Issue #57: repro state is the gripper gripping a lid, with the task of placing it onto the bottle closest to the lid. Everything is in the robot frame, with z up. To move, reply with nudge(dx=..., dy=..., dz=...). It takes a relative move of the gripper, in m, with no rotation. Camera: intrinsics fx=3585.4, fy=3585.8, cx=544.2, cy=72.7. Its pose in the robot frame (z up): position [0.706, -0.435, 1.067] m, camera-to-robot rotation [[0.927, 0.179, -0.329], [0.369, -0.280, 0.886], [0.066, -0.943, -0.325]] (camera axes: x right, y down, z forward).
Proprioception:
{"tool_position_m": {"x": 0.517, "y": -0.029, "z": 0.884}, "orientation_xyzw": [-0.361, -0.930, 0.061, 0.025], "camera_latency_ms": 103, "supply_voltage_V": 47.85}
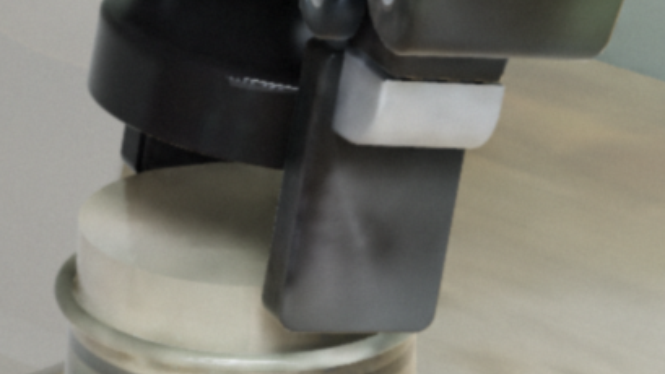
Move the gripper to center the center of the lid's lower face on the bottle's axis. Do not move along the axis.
nudge(dx=-0.002, dy=-0.002, dz=0.000)

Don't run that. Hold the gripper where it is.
nudge(dx=0.000, dy=0.000, dz=0.000)
